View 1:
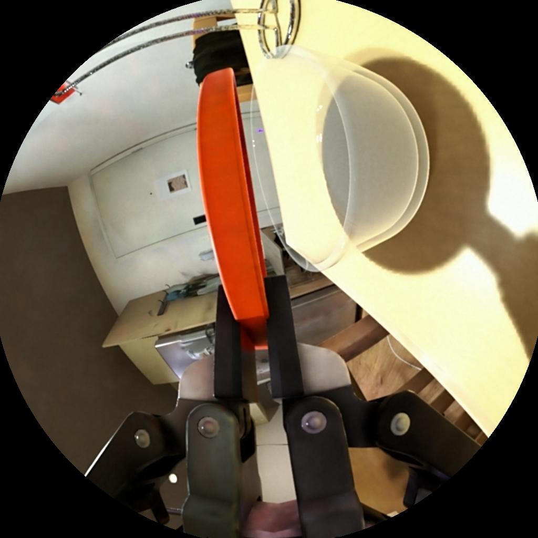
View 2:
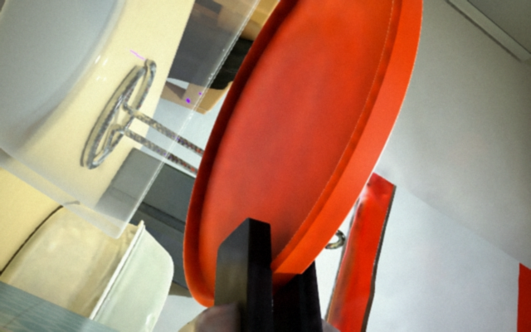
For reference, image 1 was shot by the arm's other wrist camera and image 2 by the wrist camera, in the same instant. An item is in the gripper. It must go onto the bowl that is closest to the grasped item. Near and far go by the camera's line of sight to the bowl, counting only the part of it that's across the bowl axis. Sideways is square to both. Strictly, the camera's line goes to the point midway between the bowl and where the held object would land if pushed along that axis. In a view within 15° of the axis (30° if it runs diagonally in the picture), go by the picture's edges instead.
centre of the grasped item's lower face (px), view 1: (255, 207)
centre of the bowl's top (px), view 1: (279, 161)
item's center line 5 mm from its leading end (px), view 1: (247, 208)
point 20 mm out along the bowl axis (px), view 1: (249, 166)
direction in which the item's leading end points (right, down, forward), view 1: [0.99, -0.16, 0.01]
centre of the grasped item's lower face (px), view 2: (256, 114)
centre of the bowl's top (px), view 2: (201, 99)
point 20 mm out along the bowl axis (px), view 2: (235, 120)
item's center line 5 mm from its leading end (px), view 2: (266, 119)
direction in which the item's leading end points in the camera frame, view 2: [-0.86, -0.36, -0.36]
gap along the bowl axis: 23 mm
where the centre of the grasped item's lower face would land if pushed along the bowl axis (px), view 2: (209, 84)
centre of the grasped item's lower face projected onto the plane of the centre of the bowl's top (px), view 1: (291, 199)
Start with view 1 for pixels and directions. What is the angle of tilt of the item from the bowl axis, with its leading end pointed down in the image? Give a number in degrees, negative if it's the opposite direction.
+3
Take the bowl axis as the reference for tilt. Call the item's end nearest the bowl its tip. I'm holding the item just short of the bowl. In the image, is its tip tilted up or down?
Down
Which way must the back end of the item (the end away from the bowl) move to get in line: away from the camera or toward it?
Toward it
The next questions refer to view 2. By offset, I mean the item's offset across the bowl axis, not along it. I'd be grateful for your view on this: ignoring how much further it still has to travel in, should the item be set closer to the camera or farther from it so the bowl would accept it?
farther
